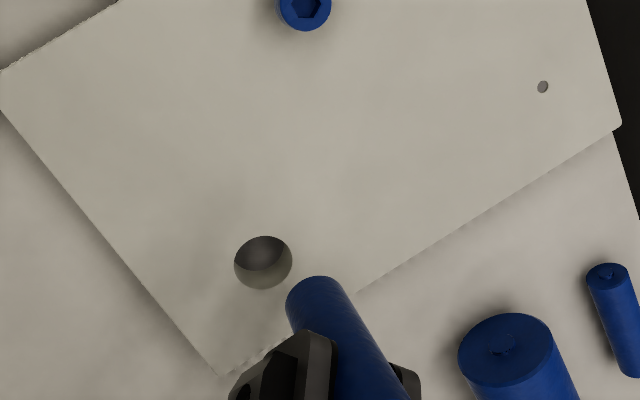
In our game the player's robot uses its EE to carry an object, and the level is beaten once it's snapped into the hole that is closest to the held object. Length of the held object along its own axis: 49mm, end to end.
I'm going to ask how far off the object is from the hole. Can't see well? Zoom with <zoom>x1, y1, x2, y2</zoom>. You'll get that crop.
<zoom>180, 160, 410, 390</zoom>
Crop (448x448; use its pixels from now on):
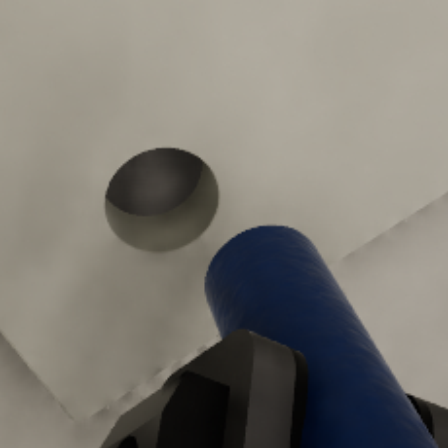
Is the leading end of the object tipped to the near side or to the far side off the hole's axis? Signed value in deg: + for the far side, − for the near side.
-1
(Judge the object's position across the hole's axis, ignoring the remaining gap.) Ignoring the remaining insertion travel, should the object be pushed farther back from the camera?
No.
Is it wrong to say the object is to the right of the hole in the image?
No
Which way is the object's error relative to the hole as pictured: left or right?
Right
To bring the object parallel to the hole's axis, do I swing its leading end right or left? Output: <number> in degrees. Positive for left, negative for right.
0
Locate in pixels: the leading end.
(263, 277)
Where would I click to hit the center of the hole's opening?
(162, 201)
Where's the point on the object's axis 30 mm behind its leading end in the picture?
(332, 417)
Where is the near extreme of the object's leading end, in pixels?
(243, 228)
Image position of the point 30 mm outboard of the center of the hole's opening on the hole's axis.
(200, 305)
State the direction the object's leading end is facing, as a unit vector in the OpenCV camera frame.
[-0.26, -0.34, 0.91]
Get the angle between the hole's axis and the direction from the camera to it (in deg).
27°
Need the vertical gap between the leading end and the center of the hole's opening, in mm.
24.0 mm
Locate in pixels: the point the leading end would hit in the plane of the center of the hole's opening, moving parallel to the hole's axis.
(224, 199)
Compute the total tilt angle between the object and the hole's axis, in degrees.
1°
